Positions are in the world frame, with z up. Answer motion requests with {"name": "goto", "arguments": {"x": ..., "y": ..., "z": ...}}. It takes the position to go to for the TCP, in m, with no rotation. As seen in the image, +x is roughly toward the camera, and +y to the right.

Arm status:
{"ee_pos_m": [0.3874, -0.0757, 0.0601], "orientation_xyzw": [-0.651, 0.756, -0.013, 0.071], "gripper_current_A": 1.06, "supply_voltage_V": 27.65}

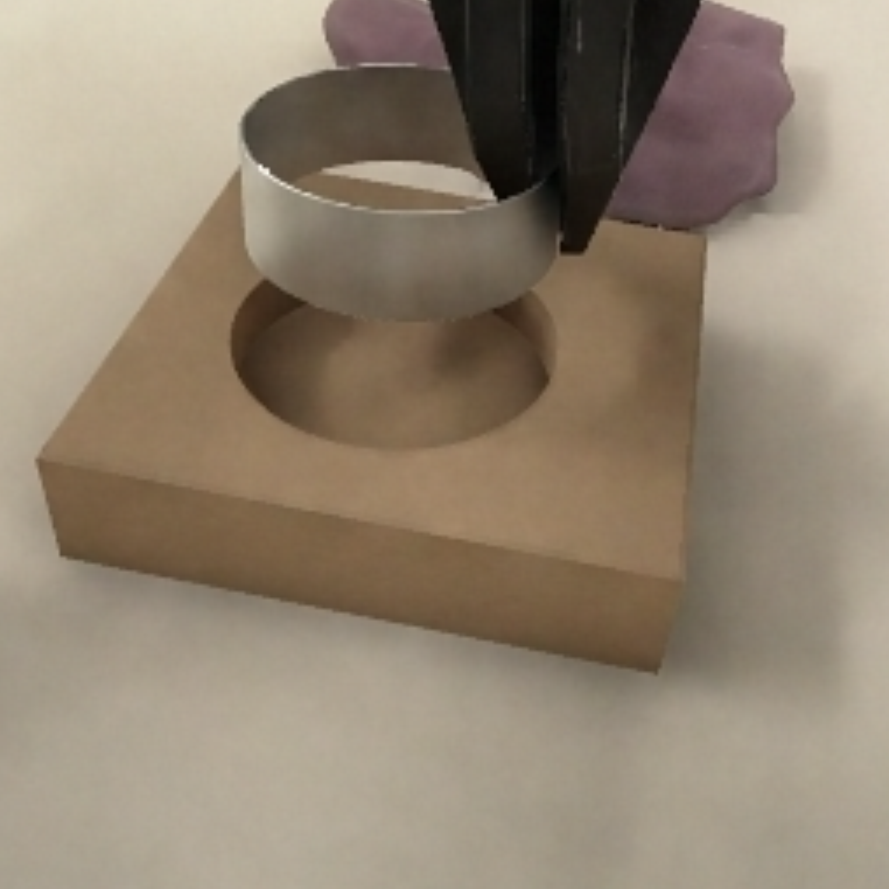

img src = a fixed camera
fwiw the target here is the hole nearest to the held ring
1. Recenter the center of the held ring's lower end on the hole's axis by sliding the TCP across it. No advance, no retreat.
{"name": "goto", "arguments": {"x": 0.3964, "y": -0.0747, "z": 0.0601}}

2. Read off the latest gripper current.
1.06 A

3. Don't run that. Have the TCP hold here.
{"name": "goto", "arguments": {"x": 0.3874, "y": -0.0757, "z": 0.0601}}
